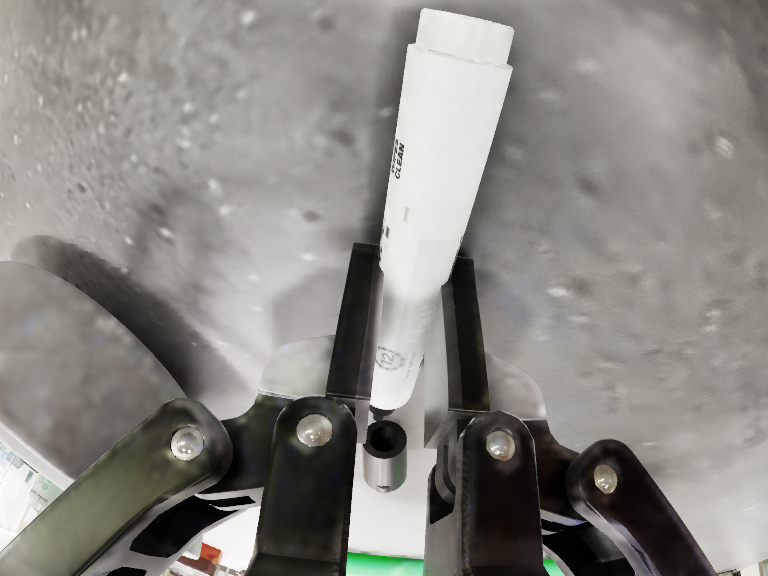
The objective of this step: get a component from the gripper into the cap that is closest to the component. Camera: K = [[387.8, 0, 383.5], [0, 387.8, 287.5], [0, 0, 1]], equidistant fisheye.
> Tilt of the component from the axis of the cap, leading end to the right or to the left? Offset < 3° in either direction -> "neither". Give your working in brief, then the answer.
Leading end at (377, 419)
50 mm back along its center line: (401, 321)
If it were straight, that would be at (373, 312)
The difference has a component of 27.6 px to the right
At about 4.13 px/mm, that's 27.6 / 4.13 = 6.7 mm
Its tail end leans asin(6.7 / 50) = 8° that way, so its leading end points to the left
Answer: left

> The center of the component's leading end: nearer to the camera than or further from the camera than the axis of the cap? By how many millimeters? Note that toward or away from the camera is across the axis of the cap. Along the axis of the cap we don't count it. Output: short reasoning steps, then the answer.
Leading end at (377, 419), cap at (384, 439)
Gap along the axis ≈ 10.3 mm
Pushed straight in, it lands at (378, 433)
Its miss has a component of 5.6 px further from the camera
Scale that way ≈ 2.39 px/mm
Offset = 5.6 / 2.39 = 2.3 mm
Answer: further, 2.3 mm

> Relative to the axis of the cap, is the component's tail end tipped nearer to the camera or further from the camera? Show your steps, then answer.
Leading end at (377, 419)
50 mm back along its center line: (401, 321)
If it were straight, that would be at (373, 312)
The difference has a component of 8.6 px nearer to the camera
At about 2.85 px/mm, that's 8.6 / 2.85 = 3.0 mm
Its tail end leans asin(3.0 / 50) = 3° that way, so its leading end points further from the camera
Answer: nearer

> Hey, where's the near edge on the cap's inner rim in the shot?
(384, 452)

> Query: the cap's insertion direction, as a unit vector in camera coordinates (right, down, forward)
[0.01, 0.77, 0.63]

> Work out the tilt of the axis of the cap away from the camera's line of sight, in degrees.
28°

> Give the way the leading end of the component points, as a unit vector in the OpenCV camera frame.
[-0.13, 0.73, 0.67]

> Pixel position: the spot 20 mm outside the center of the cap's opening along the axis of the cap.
(383, 409)
